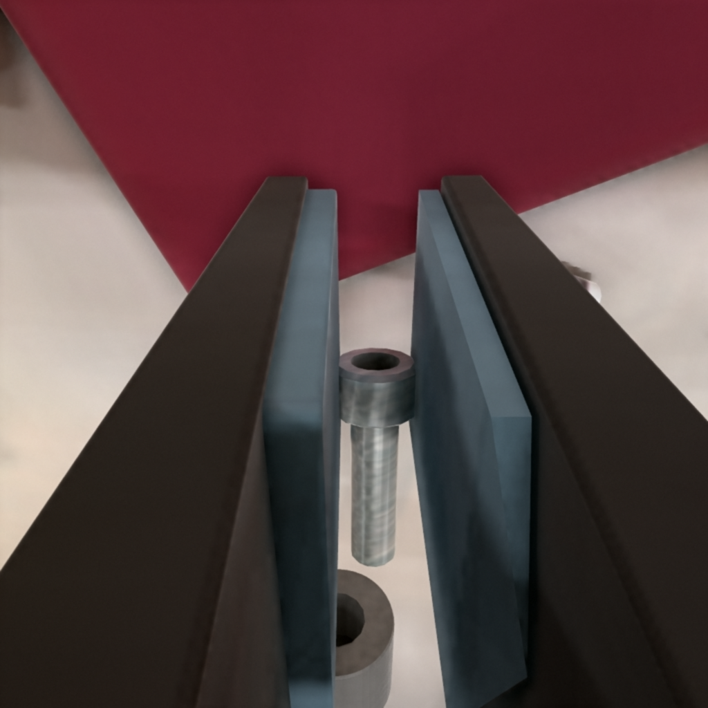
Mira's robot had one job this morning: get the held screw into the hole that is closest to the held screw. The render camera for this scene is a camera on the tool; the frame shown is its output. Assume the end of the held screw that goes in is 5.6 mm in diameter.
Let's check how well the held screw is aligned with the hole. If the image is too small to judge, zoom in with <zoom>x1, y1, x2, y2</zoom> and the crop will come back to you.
<zoom>180, 278, 610, 708</zoom>
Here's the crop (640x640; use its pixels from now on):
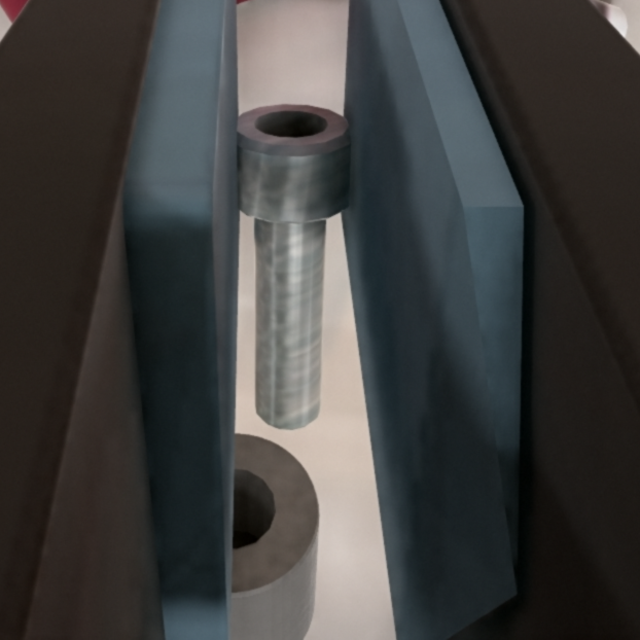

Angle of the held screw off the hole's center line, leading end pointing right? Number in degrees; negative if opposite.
0

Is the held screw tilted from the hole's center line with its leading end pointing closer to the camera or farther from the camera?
Closer

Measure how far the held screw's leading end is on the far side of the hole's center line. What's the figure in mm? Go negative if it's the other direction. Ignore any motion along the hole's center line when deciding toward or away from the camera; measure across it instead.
-0.3

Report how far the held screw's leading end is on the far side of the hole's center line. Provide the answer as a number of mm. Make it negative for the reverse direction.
-0.3
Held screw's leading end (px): [287, 411]
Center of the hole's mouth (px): [232, 507]
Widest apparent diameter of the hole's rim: 87 px
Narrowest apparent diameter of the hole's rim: 79 px
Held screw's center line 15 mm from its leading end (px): [289, 254]
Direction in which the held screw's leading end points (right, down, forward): [0.00, 0.94, 0.35]
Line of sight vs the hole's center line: 32°
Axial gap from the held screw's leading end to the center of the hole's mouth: 14.5 mm
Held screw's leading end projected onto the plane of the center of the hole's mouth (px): [286, 508]
